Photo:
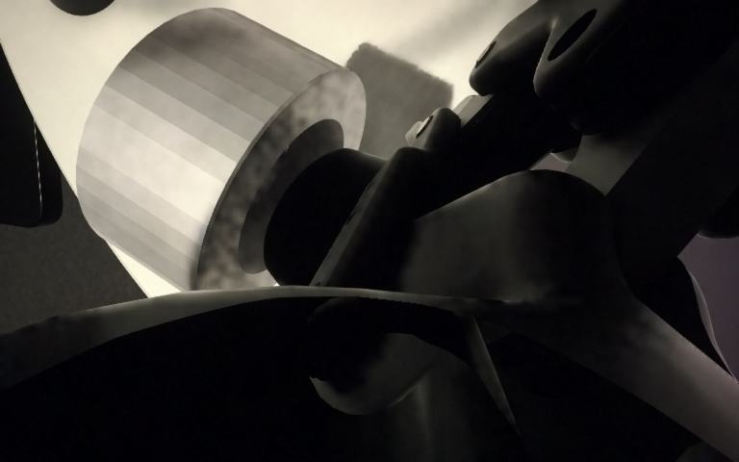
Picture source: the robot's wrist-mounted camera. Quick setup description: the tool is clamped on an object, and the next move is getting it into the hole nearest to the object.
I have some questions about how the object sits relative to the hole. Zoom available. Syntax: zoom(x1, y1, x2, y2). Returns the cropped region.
zoom(140, 50, 450, 360)
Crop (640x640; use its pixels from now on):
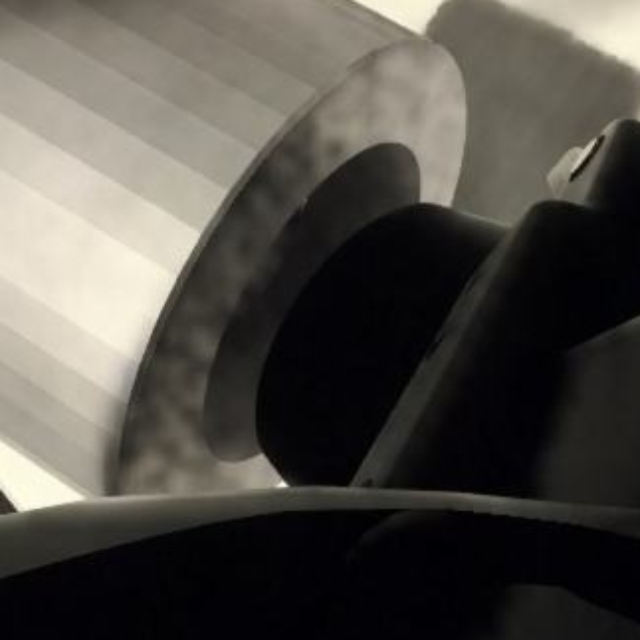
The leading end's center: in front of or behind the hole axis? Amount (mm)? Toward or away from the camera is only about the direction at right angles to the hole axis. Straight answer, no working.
In front, 3 mm
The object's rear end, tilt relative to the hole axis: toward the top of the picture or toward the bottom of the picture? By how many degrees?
Down, 3°
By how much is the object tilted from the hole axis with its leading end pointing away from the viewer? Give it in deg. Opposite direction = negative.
11
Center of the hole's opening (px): (322, 307)
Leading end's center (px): (365, 339)
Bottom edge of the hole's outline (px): (230, 462)
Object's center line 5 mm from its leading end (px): (389, 355)
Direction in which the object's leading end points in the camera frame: [-0.78, -0.51, 0.36]
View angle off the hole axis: 70°
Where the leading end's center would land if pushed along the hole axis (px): (313, 308)
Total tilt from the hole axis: 11°
